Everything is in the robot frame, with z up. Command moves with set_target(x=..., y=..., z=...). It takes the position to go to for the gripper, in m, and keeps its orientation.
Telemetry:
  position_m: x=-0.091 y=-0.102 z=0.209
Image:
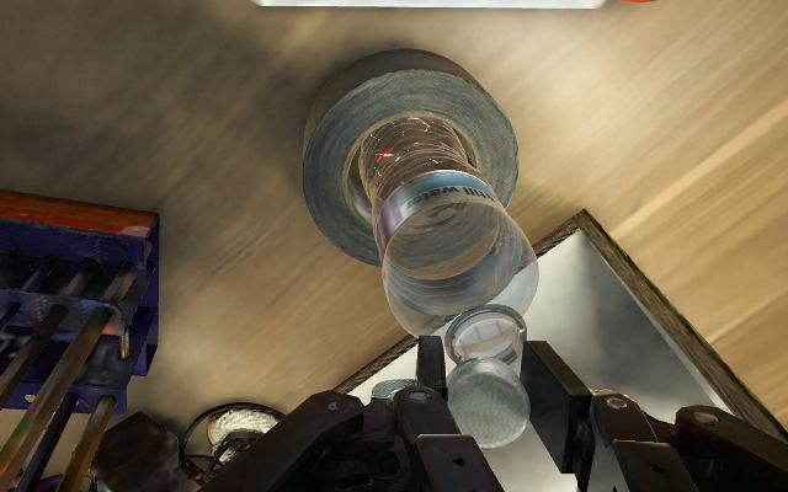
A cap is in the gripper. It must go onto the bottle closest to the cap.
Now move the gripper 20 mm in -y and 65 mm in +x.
set_target(x=-0.026, y=-0.122, z=0.209)
